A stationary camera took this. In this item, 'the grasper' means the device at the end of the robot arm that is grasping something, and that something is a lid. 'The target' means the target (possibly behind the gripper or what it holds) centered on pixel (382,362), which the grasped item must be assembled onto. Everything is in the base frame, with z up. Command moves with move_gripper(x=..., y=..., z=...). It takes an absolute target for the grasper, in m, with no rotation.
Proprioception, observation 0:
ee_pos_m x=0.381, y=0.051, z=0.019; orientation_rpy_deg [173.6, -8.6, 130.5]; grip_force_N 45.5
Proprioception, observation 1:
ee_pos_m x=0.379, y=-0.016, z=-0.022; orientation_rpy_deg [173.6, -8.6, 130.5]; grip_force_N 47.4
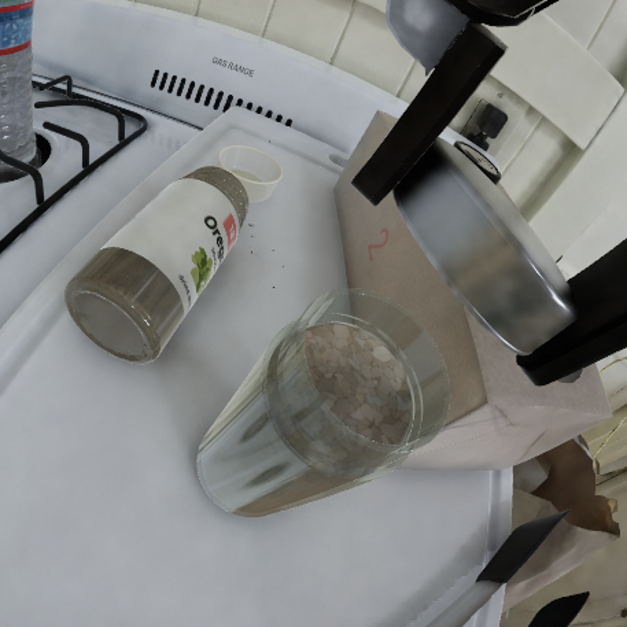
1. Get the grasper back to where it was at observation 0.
move_gripper(x=0.381, y=0.051, z=0.019)
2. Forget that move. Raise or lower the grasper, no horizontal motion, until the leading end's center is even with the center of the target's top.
move_gripper(x=0.379, y=-0.016, z=-0.044)
